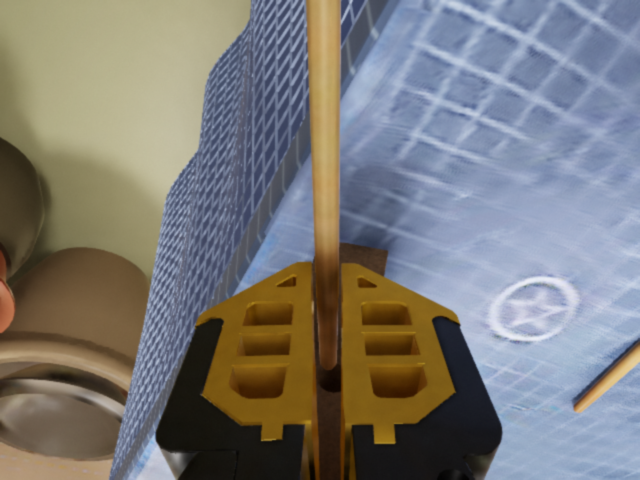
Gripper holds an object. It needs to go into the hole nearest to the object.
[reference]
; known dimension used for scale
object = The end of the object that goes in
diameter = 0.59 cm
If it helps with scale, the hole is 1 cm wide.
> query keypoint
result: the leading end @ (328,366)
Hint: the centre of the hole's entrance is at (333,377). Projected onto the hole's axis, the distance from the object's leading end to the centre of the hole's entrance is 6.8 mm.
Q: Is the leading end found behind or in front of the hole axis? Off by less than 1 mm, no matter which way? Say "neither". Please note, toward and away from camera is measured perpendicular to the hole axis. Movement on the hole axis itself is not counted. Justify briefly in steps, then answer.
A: Leading end at (328,366), hole at (333,377)
Gap along the axis ≈ 6.8 mm
Pushed straight in, it lands at (327,378)
Its miss has a component of 1.5 px toward the viewer
Scale that way ≈ 2.88 px/mm
Offset = 1.5 / 2.88 = 0.5 mm
So: neither
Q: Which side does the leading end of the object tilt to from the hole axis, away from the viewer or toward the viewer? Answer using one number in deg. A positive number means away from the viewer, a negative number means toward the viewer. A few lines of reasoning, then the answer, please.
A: If it were straight, the object would be seen about 32° from end-on
It's seen about 41° from end-on
Its rear end leans 41 - 32 = 9° away from the viewer, so its leading end points toward the viewer
So: -9
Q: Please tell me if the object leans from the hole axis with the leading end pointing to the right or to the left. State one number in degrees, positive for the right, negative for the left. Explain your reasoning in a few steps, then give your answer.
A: Leading end at (328,366)
50 mm back along its center line: (326,231)
If it were straight, that would be at (341,254)
The difference has a component of 17.9 px to the left
At about 4.12 px/mm, that's 17.9 / 4.12 = 4.3 mm
Its rear end leans asin(4.3 / 50) = 5° that way, so its leading end points to the right
So: +5
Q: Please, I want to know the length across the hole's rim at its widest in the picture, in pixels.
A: 33 px
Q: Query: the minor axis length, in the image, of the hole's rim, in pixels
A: 29 px
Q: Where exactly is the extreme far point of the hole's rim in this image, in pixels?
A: (335,363)
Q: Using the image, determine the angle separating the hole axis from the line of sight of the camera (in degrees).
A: 31°
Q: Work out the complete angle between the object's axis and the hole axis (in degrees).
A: 10°
